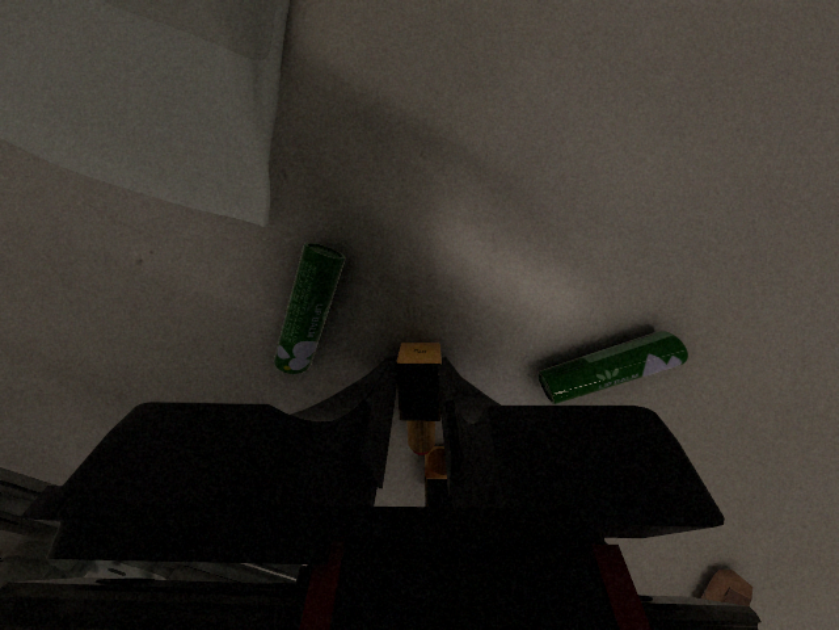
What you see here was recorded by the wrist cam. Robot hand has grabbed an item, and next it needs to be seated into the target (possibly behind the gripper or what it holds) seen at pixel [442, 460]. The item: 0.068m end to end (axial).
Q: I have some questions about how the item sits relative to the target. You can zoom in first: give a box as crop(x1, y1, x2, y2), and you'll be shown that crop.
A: crop(370, 360, 510, 500)
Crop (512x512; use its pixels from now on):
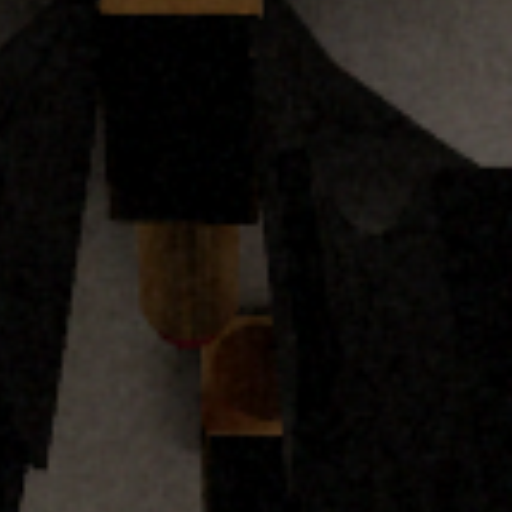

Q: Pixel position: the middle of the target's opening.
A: x=266, y=368

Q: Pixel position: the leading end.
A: x=189, y=319

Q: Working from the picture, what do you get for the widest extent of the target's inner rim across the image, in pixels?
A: 112 px

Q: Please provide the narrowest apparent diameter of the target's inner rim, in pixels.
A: 96 px

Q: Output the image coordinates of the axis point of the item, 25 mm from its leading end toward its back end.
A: x=187, y=204

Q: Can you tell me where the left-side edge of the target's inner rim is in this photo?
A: x=211, y=367

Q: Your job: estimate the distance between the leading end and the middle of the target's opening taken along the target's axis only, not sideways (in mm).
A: 9.8 mm

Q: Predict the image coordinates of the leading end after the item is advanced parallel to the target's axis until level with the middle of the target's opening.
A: x=190, y=362

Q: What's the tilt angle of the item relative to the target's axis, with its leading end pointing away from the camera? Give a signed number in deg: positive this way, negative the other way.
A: +1

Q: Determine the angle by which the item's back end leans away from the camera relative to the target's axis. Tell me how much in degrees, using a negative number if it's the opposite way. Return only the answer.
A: -1

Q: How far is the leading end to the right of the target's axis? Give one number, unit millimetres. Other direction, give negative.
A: -13.3

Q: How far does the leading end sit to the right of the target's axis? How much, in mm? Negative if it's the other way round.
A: -13.3

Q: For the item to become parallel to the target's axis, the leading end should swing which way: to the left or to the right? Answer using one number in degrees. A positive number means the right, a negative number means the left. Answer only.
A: 0

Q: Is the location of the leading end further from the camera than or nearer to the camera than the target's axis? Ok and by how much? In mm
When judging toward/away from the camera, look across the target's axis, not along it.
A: further, 1.0 mm
